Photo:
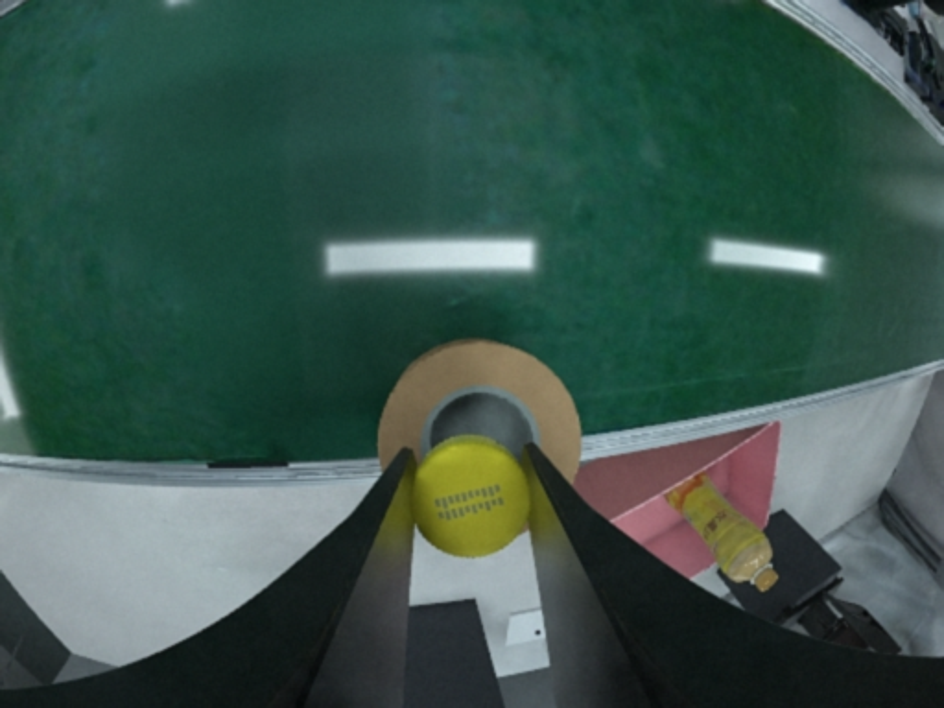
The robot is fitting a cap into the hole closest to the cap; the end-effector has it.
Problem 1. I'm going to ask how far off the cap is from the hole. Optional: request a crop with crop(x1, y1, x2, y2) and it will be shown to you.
crop(270, 320, 590, 640)
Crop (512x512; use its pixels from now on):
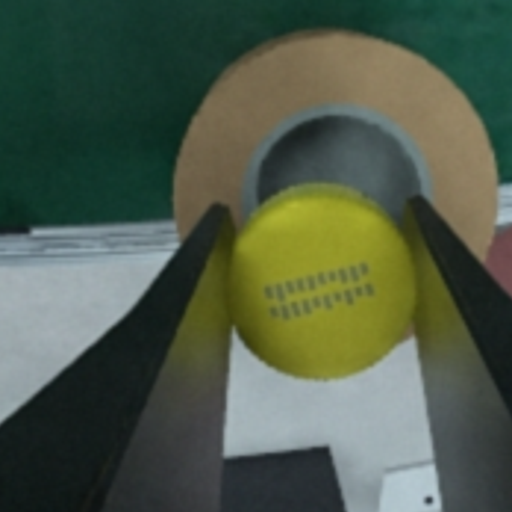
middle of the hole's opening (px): (337, 200)
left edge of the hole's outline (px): (252, 199)
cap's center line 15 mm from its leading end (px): (320, 285)
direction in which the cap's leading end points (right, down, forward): [-0.01, 0.11, 0.99]
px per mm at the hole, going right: 5.0
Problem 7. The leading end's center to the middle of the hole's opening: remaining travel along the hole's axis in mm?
Hard to tell from nearly end-on: roughly 0 to 14 mm. A side view would help.
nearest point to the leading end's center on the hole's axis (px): (340, 207)
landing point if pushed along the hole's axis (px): (319, 255)
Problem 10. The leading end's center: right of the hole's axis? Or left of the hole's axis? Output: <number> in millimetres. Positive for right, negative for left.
-3.7
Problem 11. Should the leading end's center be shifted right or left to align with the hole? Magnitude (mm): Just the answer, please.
right, 3.7 mm
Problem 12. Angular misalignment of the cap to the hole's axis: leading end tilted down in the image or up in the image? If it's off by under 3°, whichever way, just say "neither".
neither
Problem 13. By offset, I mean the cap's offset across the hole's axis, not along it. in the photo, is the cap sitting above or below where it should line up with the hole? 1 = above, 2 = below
2
